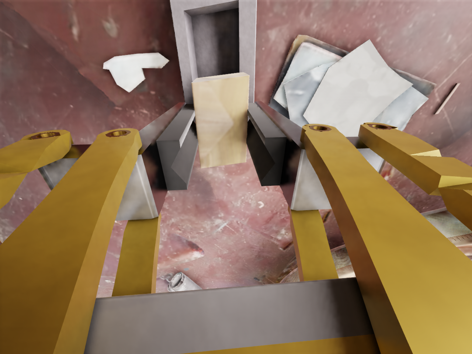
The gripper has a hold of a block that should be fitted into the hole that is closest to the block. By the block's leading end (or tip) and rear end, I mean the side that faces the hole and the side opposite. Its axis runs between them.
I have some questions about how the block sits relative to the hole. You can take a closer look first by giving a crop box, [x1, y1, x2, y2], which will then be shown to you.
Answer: [120, 0, 380, 260]
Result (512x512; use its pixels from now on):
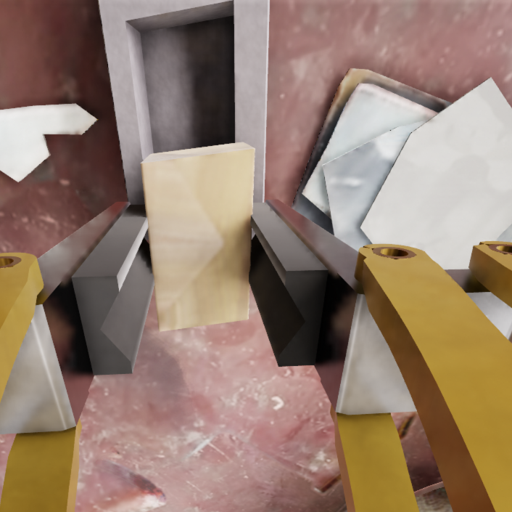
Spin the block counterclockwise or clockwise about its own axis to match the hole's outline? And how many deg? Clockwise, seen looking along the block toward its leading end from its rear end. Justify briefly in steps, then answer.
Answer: Across its leading end, its midline runs from (157, 227) to (241, 226)
Matched to the hole, that would run from (157, 228) to (241, 225)
So it's rolled about 1° clockwise
Final answer: counterclockwise, 1°
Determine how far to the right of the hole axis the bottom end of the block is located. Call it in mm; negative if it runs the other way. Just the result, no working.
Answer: +3.4
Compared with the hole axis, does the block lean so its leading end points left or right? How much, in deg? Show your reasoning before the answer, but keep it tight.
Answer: Leading end at (199, 226)
20 mm back along its center line: (200, 242)
If it were straight, that would be at (192, 242)
The difference has a component of 8.4 px right
At about 3.17 px/mm, that's 8.4 / 3.17 = 2.6 mm
Its rear end leans asin(2.6 / 20) = 7° that way, so its leading end points left
Final answer: left, 7°
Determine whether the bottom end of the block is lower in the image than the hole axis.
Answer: yes
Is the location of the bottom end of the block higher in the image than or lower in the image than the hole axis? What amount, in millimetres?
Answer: lower, 33.6 mm
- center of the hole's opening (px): (185, 117)
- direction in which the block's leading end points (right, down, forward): [-0.08, -0.53, 0.85]
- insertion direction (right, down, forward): [0.05, -0.52, 0.85]
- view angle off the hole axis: 8°
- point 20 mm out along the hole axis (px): (175, 116)
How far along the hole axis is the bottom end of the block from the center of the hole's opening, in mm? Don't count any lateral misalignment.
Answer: Can't tell exactly when looking along the axis: about 0 to 15 mm. A look from the side would settle it.
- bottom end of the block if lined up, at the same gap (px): (184, 116)
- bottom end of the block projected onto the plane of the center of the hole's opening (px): (200, 225)
